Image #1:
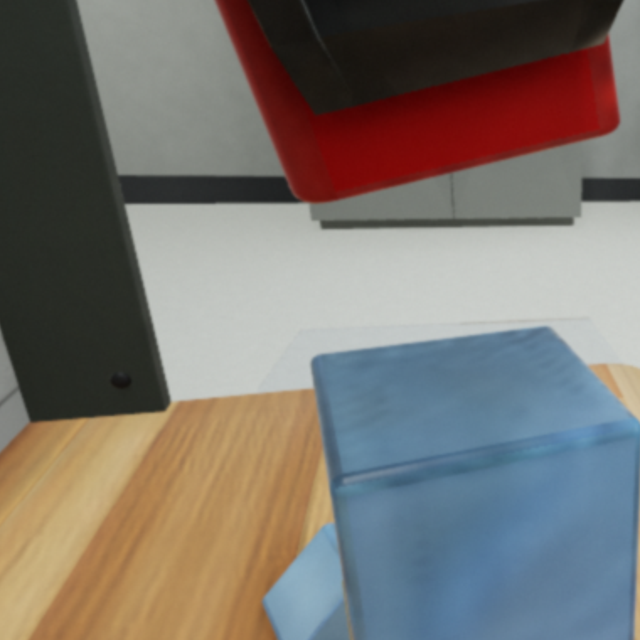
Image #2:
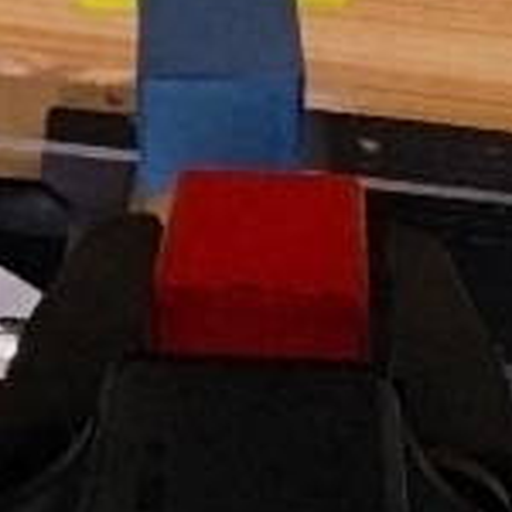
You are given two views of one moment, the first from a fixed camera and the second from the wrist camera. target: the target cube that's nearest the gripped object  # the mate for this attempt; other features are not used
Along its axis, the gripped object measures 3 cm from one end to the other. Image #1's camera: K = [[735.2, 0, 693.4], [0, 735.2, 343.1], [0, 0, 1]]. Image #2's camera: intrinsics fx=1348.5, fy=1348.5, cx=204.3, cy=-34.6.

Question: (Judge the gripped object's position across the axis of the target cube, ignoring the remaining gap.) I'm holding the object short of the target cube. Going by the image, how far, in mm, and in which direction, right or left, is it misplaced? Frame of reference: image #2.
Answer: 6.6 mm, right
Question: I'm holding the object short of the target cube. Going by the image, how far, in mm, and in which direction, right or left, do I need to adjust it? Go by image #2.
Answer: 6.6 mm, left
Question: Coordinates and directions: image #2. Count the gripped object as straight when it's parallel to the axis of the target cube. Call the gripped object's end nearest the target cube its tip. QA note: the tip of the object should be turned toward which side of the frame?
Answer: Left
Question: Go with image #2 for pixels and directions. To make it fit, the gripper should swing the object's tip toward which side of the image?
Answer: Left
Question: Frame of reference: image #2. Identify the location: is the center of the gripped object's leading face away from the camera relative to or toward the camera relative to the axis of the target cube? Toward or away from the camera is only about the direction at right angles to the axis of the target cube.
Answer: Away
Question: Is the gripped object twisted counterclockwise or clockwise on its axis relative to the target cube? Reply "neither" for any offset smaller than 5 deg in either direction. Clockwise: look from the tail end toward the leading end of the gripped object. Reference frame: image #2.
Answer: neither
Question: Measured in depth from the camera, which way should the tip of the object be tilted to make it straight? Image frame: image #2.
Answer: Toward the camera
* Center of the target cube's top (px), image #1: (466, 384)
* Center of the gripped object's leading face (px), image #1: (441, 129)
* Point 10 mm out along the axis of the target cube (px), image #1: (461, 295)
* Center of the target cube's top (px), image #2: (221, 138)
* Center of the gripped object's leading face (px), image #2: (267, 247)
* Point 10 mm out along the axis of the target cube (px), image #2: (222, 178)
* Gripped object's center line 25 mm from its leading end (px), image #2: (260, 349)
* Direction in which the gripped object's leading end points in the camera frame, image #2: [0.08, -0.38, 0.92]
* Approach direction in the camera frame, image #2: [-0.01, -0.57, 0.82]
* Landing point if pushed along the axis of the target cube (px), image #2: (259, 139)
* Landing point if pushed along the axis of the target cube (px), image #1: (456, 360)
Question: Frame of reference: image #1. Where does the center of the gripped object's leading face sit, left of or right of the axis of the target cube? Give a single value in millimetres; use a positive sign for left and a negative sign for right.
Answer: 0.9
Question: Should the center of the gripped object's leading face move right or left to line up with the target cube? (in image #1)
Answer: Right
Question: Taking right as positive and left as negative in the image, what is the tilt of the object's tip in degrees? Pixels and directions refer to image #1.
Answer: 11°
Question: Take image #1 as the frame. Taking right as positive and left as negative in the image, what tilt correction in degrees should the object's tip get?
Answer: -11°
